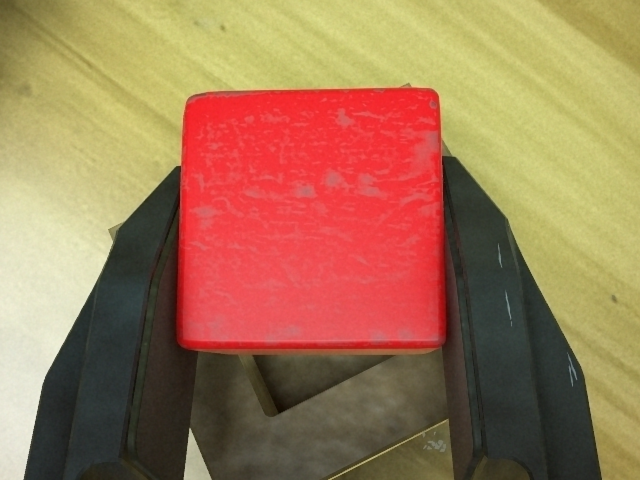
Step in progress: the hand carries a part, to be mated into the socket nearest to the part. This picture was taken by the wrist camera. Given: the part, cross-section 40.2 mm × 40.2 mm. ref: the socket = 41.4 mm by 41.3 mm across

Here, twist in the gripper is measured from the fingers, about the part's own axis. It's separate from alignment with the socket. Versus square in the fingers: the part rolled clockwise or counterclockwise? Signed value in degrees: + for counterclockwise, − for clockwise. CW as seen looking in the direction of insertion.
-1

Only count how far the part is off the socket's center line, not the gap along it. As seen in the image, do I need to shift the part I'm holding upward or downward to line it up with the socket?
downward

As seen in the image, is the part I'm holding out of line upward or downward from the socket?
upward

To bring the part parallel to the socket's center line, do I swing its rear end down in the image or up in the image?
Up

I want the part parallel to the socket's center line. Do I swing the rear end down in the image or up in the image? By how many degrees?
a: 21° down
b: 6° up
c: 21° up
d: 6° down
b

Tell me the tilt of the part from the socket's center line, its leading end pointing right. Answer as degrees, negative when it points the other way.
-2

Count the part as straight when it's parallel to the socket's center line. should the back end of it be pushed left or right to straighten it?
left

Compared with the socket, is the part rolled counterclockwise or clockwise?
Clockwise

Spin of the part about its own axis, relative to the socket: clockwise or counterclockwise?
Clockwise
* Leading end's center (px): (325, 254)
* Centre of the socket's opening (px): (315, 284)
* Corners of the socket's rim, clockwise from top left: (188, 243), (359, 159), (450, 327), (267, 420)
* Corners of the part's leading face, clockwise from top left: (229, 160), (423, 156), (427, 354), (224, 354)
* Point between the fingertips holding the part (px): (315, 167)
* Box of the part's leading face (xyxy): [224, 156, 427, 354]
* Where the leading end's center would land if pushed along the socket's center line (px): (328, 262)
